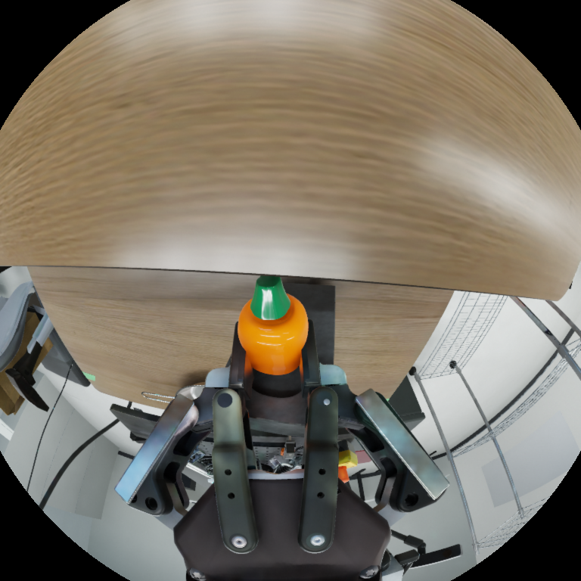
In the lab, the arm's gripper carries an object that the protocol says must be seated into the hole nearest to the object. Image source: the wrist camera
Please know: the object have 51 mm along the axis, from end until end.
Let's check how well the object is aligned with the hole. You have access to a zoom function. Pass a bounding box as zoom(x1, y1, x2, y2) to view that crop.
zoom(200, 230, 400, 430)
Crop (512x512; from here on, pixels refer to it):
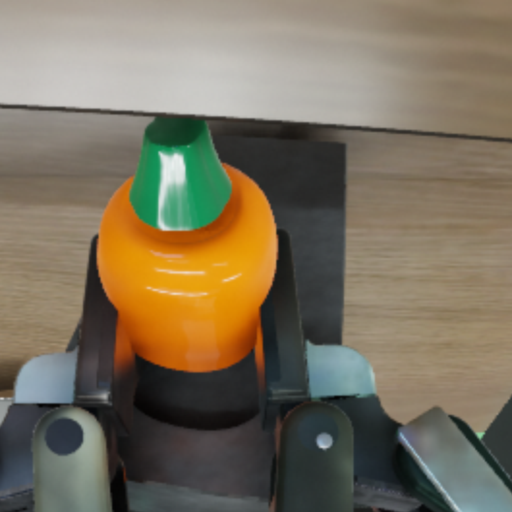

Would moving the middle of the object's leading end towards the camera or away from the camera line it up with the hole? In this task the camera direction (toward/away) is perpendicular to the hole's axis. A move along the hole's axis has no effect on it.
Towards

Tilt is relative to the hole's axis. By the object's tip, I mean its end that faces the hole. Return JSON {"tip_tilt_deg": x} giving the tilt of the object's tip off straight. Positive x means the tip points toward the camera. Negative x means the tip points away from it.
{"tip_tilt_deg": -11.7}

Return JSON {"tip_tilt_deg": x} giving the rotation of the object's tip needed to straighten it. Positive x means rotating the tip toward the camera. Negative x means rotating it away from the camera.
{"tip_tilt_deg": 11.7}

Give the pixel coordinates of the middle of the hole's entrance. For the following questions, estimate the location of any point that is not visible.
(201, 366)

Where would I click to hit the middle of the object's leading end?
(192, 309)

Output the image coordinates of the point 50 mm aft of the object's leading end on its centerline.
(171, 140)

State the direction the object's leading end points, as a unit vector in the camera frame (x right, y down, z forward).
[0.01, 0.71, 0.70]

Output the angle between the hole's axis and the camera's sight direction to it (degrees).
36.6°

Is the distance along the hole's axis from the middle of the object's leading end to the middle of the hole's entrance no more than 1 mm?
No

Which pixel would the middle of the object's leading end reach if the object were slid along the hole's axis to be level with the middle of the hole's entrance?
(198, 357)
